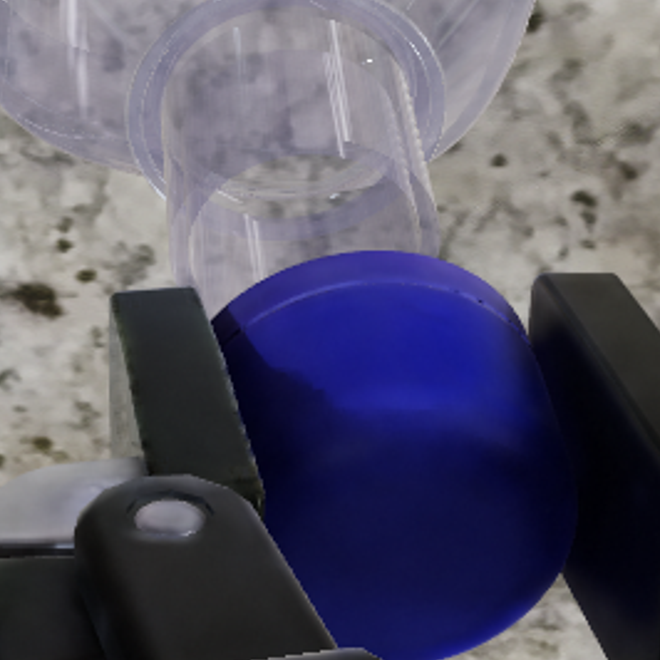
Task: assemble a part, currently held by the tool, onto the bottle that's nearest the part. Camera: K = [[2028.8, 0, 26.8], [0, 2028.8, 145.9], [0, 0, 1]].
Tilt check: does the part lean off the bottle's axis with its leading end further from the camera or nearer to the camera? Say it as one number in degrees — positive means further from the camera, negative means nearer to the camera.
1
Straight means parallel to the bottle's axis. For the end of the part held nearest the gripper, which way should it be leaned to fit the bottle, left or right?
left
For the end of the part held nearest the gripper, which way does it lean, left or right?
right
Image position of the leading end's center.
(352, 389)
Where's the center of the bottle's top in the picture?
(304, 247)
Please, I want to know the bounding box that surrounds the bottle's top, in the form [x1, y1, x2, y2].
[168, 139, 442, 348]
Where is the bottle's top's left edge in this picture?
(169, 266)
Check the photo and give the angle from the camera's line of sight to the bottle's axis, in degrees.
40°
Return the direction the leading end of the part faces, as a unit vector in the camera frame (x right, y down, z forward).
[-0.05, -0.57, 0.82]
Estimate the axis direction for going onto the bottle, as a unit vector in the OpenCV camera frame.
[0.02, -0.59, 0.80]
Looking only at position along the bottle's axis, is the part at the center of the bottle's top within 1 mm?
No
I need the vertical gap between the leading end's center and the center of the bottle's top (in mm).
19.6 mm
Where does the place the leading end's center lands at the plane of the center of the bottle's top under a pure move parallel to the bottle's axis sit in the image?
(329, 244)
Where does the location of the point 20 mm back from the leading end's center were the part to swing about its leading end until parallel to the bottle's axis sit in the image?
(381, 568)
